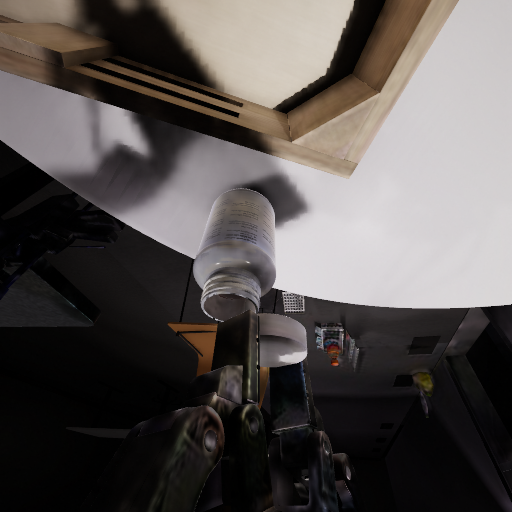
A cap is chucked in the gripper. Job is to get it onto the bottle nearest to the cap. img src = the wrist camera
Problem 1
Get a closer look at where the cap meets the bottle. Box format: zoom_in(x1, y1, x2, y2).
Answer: zoom_in(110, 180, 370, 440)
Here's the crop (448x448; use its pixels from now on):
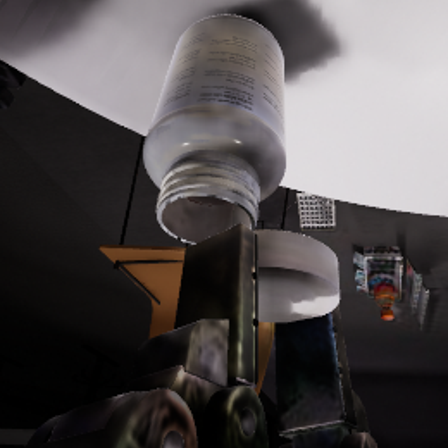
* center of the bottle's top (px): (206, 222)
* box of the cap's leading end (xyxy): [208, 229, 337, 290]
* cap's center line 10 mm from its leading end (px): (270, 295)
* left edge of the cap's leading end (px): (207, 257)
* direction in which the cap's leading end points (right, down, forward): [0.06, -0.71, 0.70]
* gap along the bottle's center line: 16.2 mm
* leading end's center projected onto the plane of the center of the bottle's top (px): (272, 218)
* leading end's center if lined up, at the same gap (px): (199, 266)

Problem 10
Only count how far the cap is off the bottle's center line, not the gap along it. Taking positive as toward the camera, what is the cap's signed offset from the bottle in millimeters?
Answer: +5.9 mm

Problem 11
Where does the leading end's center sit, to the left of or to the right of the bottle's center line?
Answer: right
